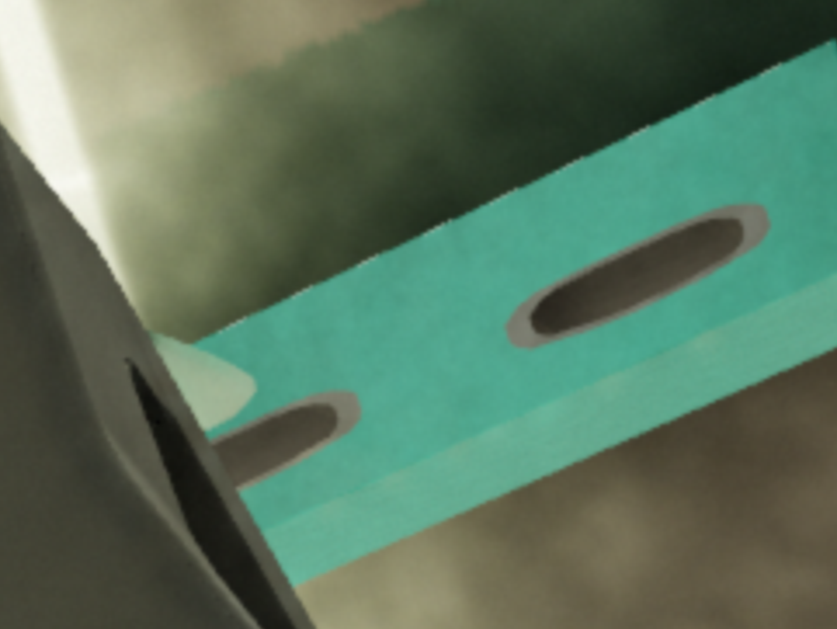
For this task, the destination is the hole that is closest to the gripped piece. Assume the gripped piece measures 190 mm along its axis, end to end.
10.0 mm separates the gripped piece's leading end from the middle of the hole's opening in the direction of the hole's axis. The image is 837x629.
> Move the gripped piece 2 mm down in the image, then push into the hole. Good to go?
Yes. It's already straight, so go ahead.
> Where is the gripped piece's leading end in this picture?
(201, 425)
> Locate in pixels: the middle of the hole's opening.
(239, 459)
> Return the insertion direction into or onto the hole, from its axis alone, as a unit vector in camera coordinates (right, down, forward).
[0.34, 0.05, 0.94]
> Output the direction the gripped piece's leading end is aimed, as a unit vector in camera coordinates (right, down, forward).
[0.33, 0.05, 0.94]
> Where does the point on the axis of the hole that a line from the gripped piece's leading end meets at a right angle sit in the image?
(198, 450)
